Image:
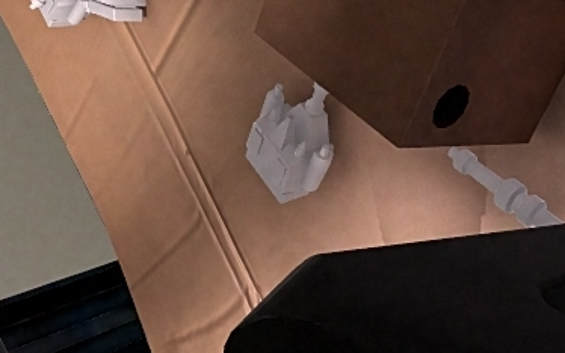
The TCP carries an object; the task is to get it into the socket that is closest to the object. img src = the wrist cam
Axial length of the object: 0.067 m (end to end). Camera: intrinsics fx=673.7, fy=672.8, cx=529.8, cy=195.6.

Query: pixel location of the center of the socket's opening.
(451, 107)

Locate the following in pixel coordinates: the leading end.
(451, 151)

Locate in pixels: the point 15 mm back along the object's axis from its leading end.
(506, 192)

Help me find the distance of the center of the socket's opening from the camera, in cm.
13.7 cm

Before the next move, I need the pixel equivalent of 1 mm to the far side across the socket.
2.7

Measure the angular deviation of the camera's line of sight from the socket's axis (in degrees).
57.7

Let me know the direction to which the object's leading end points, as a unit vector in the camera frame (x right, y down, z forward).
[-0.74, -0.54, 0.40]

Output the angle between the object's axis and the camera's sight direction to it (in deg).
58.6

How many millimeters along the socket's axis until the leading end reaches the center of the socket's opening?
6.4 mm

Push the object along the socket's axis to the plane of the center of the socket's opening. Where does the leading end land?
(429, 134)

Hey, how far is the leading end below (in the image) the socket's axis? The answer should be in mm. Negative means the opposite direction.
+7.0

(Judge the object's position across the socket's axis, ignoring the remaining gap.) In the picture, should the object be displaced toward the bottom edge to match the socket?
No

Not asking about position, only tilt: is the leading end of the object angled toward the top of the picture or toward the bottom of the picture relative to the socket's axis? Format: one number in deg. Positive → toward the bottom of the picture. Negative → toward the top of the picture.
+0.7

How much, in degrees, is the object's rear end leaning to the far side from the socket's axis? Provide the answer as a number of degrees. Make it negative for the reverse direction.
-1.4

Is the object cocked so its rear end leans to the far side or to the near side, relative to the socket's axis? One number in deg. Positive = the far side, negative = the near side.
-1.4

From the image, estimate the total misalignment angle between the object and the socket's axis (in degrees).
1.5
